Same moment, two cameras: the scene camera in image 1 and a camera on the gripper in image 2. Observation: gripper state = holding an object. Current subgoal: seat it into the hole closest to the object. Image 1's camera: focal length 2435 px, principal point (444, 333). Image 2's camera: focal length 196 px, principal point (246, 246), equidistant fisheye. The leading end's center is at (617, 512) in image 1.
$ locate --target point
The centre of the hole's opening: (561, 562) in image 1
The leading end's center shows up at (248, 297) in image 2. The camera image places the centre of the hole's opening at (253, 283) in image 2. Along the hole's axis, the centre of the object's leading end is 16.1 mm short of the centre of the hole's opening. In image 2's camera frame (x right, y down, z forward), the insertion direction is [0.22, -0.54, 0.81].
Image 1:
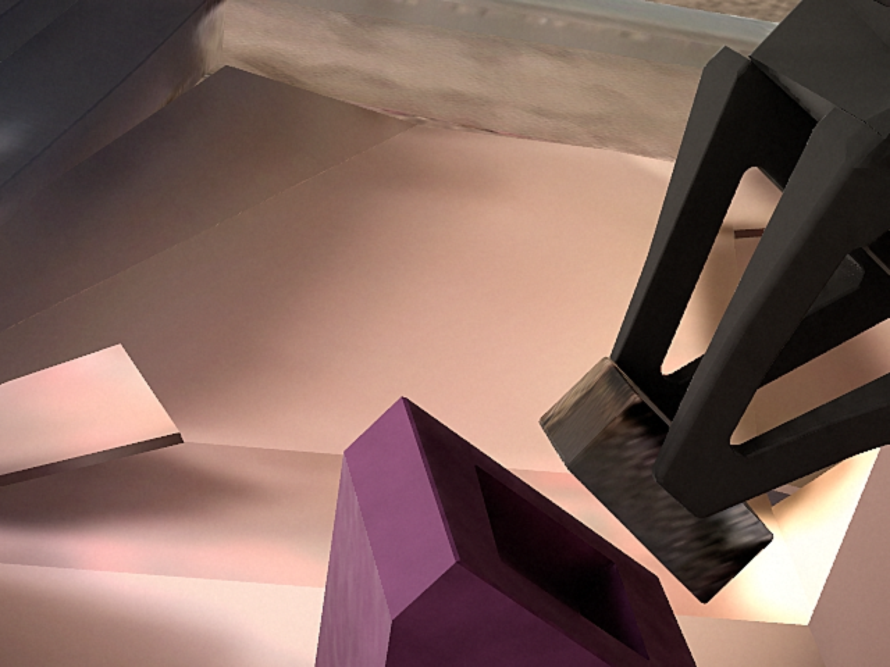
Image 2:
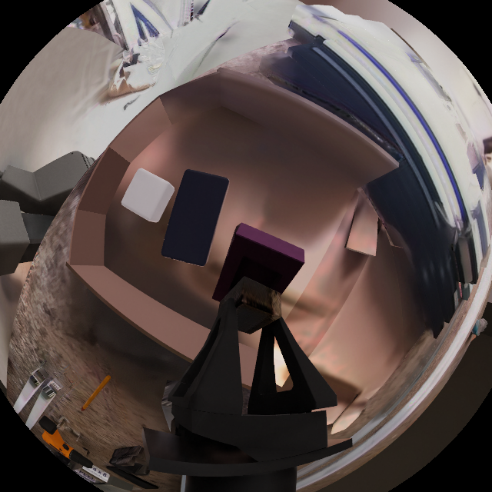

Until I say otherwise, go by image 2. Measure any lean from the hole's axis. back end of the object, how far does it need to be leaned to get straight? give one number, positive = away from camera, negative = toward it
-7.8°

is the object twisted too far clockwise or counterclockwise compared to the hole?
clockwise

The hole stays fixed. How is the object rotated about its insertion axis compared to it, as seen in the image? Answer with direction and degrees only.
clockwise 10.9 degrees
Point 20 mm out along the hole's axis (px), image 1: (631, 498)
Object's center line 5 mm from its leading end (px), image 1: (636, 495)
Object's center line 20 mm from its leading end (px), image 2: (246, 320)
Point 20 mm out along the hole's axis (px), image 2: (248, 301)
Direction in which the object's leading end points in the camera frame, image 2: [0.10, -0.68, 0.73]
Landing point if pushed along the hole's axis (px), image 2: (252, 283)
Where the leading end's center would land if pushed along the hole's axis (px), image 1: (561, 563)

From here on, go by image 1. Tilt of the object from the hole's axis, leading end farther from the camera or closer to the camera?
Closer

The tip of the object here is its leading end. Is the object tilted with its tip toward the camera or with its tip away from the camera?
It's tilted 11.3° with its tip toward the camera.
